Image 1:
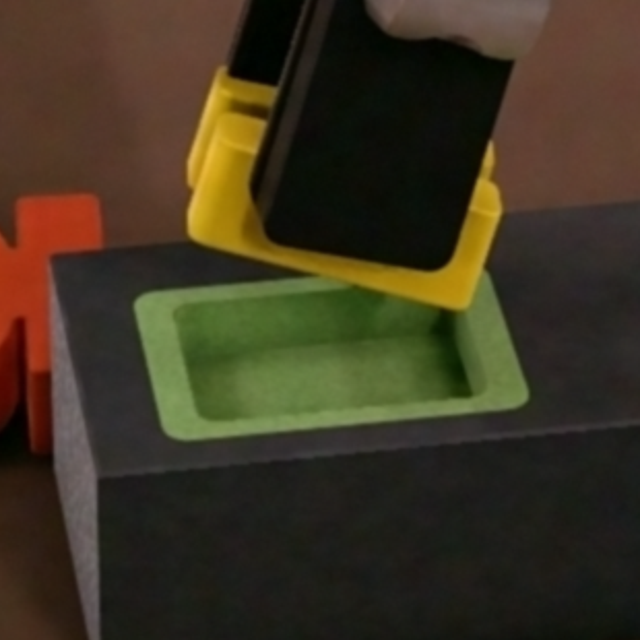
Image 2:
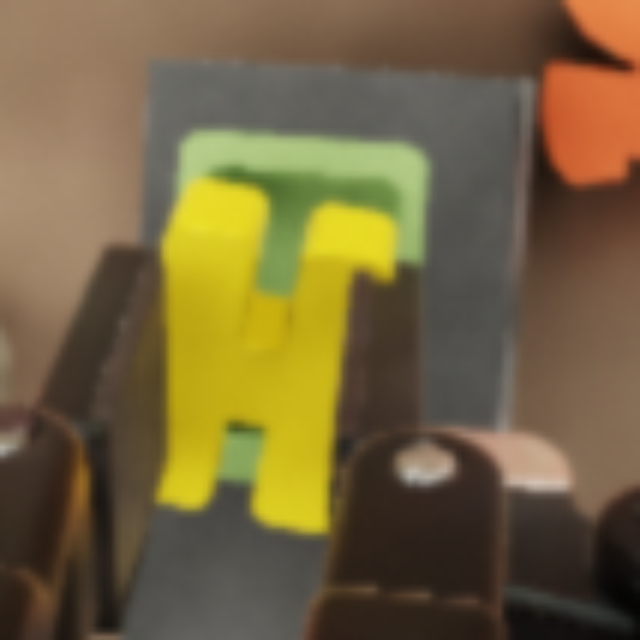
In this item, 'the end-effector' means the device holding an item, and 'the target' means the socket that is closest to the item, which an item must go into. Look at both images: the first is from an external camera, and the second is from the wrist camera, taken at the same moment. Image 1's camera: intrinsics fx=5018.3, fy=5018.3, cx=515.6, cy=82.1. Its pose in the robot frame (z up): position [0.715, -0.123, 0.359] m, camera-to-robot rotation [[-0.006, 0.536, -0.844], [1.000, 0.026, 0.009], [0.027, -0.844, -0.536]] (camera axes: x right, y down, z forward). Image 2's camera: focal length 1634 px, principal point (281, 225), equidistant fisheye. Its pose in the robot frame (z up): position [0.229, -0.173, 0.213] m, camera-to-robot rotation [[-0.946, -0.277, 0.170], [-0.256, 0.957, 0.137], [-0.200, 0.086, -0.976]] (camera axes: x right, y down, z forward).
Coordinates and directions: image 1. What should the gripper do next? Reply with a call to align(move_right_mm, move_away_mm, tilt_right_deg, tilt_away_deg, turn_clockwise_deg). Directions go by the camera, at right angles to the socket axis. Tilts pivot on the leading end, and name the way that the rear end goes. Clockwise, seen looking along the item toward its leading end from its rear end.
align(0.5, -0.1, -16, -10, -9)

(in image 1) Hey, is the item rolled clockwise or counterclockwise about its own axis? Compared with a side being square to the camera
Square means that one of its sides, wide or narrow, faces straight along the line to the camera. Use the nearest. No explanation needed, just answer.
Counterclockwise

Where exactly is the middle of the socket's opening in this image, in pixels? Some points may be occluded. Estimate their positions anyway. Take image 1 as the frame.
(329, 349)

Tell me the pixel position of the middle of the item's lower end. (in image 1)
(325, 236)

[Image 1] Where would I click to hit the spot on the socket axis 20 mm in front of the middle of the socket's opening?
(330, 201)

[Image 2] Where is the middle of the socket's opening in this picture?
(292, 314)

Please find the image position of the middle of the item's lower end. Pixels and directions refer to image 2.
(266, 330)

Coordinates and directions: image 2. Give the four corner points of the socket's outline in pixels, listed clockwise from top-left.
(202, 166), (401, 180), (382, 462), (188, 442)

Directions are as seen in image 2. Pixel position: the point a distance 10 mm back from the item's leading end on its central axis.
(256, 375)

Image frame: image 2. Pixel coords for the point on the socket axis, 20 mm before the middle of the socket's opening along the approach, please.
(254, 341)

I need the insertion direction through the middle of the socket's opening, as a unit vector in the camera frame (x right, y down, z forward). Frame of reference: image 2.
[0.20, -0.09, 0.98]

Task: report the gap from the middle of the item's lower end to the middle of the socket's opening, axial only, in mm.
15 mm

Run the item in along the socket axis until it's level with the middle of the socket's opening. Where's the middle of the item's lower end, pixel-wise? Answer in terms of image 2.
(294, 310)

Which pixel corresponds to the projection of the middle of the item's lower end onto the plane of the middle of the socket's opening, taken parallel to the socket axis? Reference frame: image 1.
(324, 348)

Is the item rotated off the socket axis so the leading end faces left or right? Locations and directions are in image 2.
Left

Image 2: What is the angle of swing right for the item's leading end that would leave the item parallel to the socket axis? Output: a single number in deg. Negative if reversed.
6
